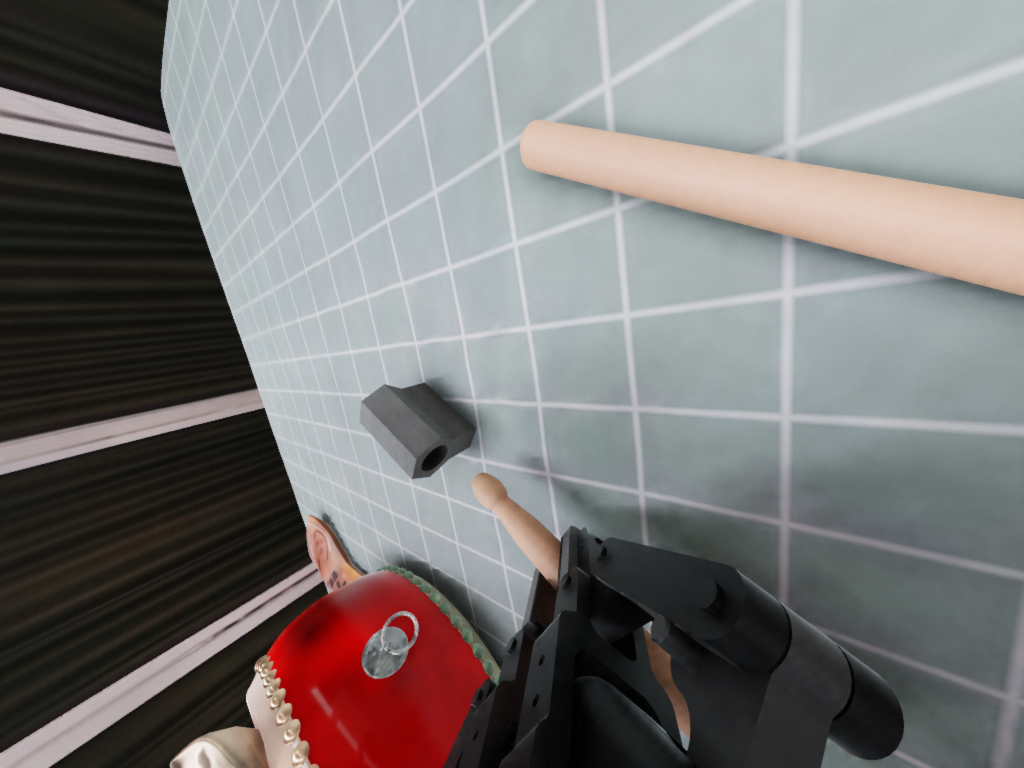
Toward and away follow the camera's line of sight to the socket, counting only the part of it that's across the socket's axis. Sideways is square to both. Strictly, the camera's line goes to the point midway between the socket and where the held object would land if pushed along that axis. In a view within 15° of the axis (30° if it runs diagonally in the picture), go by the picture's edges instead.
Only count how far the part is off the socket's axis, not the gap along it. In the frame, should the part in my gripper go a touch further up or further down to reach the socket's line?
down
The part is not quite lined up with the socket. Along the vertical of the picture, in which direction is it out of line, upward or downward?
Upward
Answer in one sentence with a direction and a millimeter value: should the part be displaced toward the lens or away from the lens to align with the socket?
It should be displaced 9.2 mm away from the lens.
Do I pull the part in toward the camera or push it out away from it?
Push it out away from the camera, 9.2 mm.
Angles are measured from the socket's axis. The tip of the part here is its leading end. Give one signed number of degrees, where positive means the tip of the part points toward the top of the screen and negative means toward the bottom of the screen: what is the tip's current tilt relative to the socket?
3
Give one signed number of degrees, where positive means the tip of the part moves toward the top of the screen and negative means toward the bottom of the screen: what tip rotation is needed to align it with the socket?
-3
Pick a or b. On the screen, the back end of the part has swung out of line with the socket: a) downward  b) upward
a
